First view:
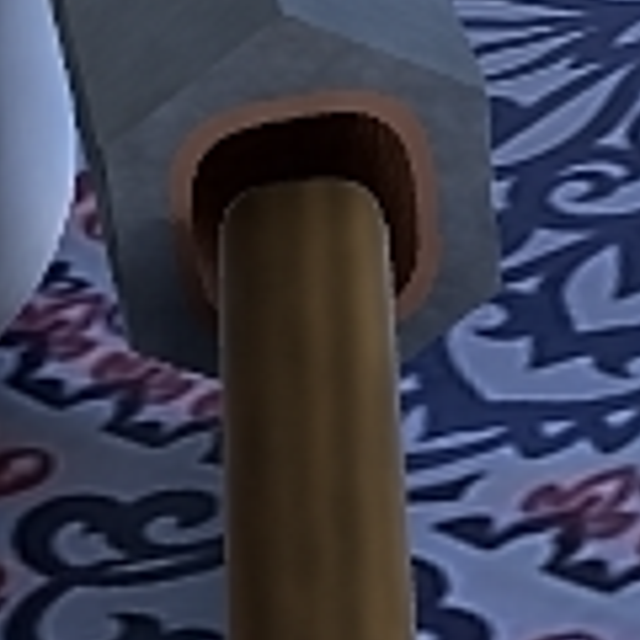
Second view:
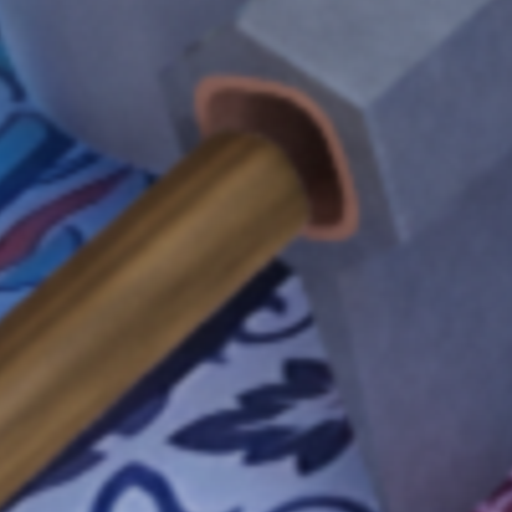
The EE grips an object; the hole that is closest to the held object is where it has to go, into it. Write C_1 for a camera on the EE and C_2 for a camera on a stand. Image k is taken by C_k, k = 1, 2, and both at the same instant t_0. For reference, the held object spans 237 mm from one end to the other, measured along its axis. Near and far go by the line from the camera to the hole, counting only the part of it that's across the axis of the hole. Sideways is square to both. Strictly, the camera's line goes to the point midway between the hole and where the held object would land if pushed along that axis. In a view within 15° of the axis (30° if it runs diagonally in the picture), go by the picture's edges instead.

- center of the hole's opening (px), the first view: (305, 223)
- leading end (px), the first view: (304, 242)
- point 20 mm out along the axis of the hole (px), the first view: (380, 456)
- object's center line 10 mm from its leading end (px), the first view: (310, 384)
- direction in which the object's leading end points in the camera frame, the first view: [-0.03, -0.75, 0.66]
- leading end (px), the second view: (268, 170)
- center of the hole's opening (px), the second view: (274, 158)
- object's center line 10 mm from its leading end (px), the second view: (154, 272)
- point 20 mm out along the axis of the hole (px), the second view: (56, 345)
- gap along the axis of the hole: 0.6 mm
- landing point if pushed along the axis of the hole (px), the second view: (274, 165)
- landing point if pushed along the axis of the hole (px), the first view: (302, 235)
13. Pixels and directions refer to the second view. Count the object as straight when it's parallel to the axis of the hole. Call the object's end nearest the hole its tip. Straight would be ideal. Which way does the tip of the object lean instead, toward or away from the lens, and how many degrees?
Toward the lens, 10°
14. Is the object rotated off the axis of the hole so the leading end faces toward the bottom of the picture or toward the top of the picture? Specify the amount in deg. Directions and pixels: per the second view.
1° up
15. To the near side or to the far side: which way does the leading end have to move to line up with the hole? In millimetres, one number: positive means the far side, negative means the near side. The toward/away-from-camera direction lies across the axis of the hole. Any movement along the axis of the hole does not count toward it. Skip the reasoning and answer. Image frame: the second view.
-0.5
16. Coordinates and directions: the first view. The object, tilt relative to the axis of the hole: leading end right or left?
right
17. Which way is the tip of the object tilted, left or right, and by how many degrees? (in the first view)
Right, 9 degrees
